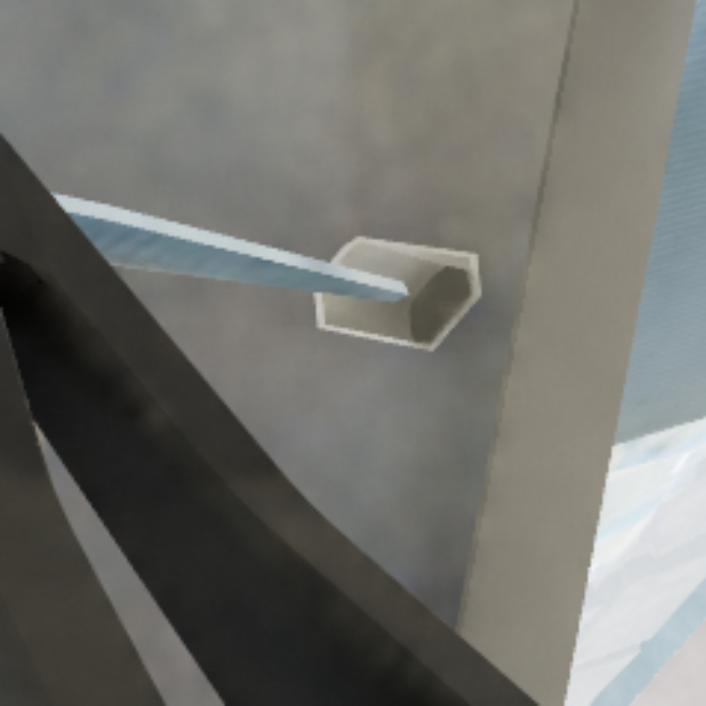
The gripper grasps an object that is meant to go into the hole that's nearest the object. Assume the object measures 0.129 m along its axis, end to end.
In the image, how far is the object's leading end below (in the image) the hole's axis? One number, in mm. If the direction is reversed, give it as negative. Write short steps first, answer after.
Leading end at (363, 286), hole at (394, 292)
Gap along the axis ≈ 5.5 mm
Pushed straight in, it lands at (395, 294)
Its miss has a component of 1.2 px down in the image
Scale that way ≈ 10.93 px/mm
Offset = 1.2 / 10.93 = 0.1 mm
Answer: 0.1
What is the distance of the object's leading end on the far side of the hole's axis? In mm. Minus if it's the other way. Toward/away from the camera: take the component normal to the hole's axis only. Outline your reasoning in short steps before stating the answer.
Leading end at (363, 286), hole at (394, 292)
Gap along the axis ≈ 5.5 mm
Pushed straight in, it lands at (395, 294)
Its miss has a component of 0.6 px toward the camera
Scale that way ≈ 9.44 px/mm
Offset = 0.6 / 9.44 = 0.1 mm
Answer: -0.1
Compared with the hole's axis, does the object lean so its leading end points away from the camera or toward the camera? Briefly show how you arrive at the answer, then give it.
Leading end at (363, 286)
30 mm back along its center line: (189, 252)
If it were straight, that would be at (162, 235)
The difference has a component of 29.3 px toward the camera
At about 10.1 px/mm, that's 29.3 / 10.1 = 2.9 mm
Its back end leans asin(2.9 / 30) = 6° that way, so its leading end points away from the camera
Answer: away
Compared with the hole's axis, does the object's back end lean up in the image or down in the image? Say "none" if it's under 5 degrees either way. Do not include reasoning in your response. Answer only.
none
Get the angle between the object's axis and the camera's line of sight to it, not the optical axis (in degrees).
27
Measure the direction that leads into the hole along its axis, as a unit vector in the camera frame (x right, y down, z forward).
[0.65, 0.15, 0.74]
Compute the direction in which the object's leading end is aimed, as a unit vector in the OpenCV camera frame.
[0.58, 0.11, 0.80]
